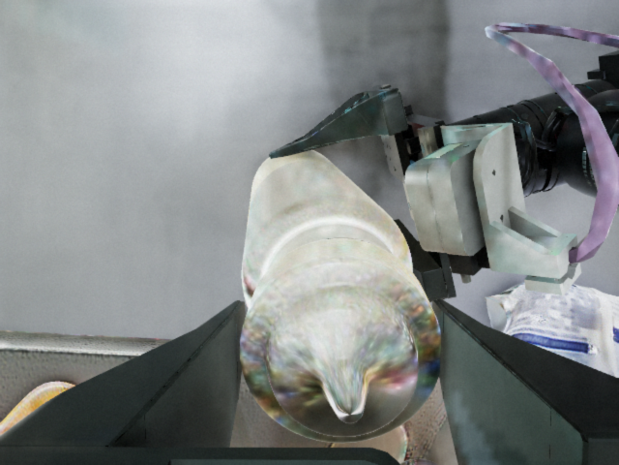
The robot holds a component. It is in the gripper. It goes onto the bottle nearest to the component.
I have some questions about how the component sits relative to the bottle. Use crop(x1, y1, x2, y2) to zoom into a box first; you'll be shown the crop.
crop(140, 165, 440, 465)
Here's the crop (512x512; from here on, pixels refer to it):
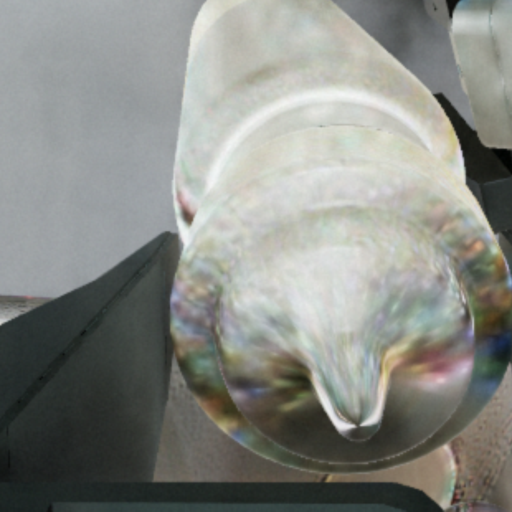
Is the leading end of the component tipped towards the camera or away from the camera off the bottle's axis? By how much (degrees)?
4° away
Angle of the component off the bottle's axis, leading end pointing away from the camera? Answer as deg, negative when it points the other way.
4
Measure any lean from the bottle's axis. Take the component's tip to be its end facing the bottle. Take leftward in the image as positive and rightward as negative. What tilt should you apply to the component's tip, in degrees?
7°
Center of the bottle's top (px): (339, 241)
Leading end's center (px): (338, 272)
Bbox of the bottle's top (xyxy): [212, 120, 461, 351]
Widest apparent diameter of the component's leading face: 309 px
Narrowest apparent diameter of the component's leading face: 282 px
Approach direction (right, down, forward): [-0.10, -0.28, 0.96]
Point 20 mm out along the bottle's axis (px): (356, 287)
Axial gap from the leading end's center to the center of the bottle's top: 14.2 mm
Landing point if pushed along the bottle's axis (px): (327, 241)
